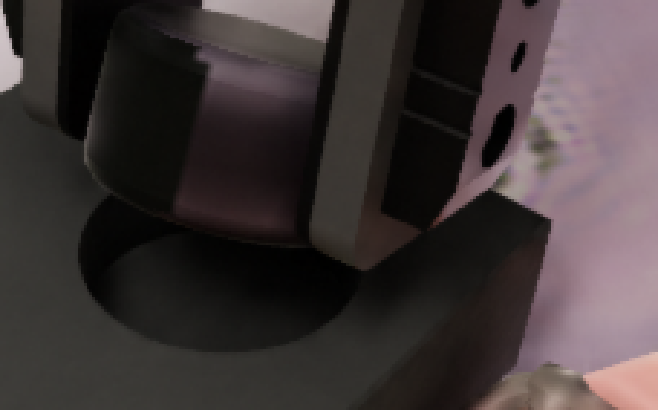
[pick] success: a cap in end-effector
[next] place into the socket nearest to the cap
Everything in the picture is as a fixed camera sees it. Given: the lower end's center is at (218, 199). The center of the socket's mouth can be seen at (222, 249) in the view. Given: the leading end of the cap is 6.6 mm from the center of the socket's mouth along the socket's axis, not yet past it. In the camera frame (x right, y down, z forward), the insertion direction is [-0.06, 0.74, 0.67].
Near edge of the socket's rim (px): (218, 353)
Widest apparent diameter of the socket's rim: 286 px
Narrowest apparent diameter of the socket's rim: 190 px

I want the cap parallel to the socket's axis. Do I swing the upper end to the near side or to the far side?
Near side

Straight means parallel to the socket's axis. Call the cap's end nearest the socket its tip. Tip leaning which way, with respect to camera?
Toward the camera.

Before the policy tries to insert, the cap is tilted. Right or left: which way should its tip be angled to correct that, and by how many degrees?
Right, 12.1 degrees

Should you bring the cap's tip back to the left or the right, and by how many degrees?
The right, 12.1°

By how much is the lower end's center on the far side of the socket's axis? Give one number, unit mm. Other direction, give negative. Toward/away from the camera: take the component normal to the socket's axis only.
1
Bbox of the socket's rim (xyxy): [78, 161, 364, 352]
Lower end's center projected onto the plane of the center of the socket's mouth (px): (216, 246)
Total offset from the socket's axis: 1 mm
